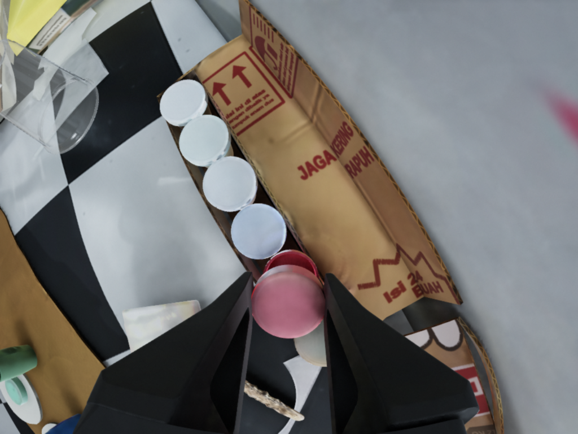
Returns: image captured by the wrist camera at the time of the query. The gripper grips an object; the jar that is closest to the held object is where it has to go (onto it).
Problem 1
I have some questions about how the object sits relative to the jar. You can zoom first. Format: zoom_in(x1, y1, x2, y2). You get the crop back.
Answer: zoom_in(240, 230, 400, 390)
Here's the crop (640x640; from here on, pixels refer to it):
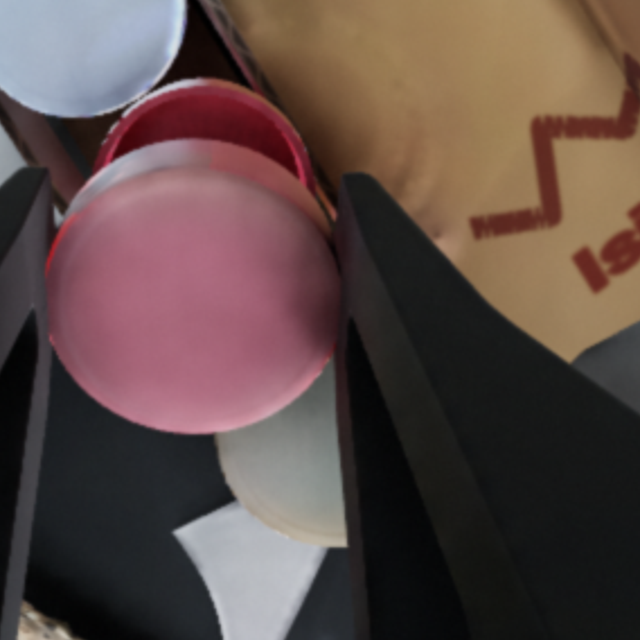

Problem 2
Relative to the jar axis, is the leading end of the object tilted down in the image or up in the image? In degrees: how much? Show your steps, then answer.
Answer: Leading end at [195, 272]
10 mm back along its center line: [192, 314]
If it were straight, that would be at [193, 290]
The difference has a component of 24.3 px down in the image
At about 9.87 px/mm, that's 24.3 / 9.87 = 2.5 mm
Its tail end leans asin(2.5 / 10) = 14° that way, so its leading end points up in the image
Answer: 14 deg up

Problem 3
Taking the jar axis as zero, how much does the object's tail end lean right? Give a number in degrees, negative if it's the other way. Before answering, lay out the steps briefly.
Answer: Leading end at [195, 272]
10 mm back along its center line: [192, 314]
If it were straight, that would be at [193, 290]
The difference has a component of 1.5 px left
At about 10.2 px/mm, that's 1.5 / 10.2 = 0.1 mm
Its tail end leans asin(0.1 / 10) = 1° that way, so its leading end points right
Answer: -1

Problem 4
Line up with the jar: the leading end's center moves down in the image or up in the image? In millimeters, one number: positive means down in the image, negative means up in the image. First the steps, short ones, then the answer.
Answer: Leading end at [195, 272], jar at [202, 199]
Gap along the axis ≈ 4.4 mm
Pushed straight on, it lands at [195, 265]
Its miss has a component of 66.5 px down in the image
Scale that way ≈ 8.94 px/mm
Offset = 66.5 / 8.94 = 7.4 mm
Answer: -7.4

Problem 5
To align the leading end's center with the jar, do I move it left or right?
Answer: Right

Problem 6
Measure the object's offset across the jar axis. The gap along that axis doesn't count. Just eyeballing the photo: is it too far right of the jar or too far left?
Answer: It's too far left.
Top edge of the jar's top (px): [202, 84]
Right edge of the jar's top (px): [316, 198]
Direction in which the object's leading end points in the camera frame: [0.02, -0.15, 0.99]
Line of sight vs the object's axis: 25 deg
